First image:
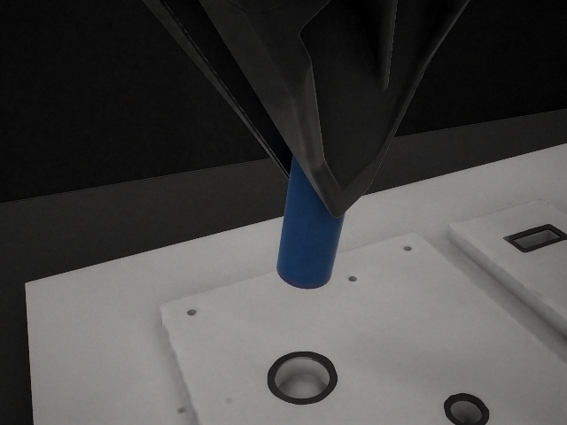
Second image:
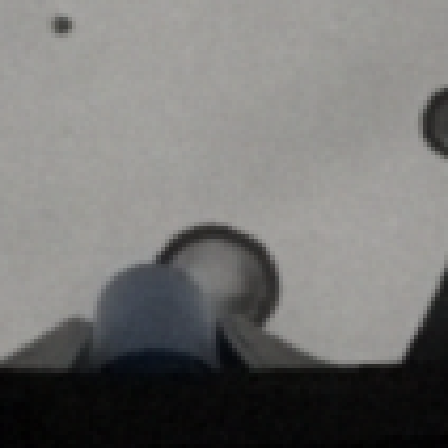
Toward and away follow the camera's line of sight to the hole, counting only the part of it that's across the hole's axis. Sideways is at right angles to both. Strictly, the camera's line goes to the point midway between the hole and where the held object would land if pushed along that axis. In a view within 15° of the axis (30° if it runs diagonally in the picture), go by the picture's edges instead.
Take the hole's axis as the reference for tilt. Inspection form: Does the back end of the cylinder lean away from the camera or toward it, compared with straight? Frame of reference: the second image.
The back end leans 8° toward the camera.
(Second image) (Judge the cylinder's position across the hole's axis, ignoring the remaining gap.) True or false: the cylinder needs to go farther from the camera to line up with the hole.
True
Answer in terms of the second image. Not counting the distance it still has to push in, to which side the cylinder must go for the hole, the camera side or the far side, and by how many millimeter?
To the far side, 3 mm.
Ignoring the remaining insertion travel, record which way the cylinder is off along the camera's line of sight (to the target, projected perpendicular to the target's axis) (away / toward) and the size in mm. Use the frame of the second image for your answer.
Toward, 3 mm
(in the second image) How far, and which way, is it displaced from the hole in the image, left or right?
7 mm left
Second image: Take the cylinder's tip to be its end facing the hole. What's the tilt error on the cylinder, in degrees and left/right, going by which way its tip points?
7° left
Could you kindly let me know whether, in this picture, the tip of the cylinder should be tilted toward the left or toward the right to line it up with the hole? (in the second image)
The tip should be tilted toward the right.
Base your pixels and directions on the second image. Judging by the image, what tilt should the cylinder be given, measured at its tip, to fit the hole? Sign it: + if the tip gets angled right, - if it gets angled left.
7°
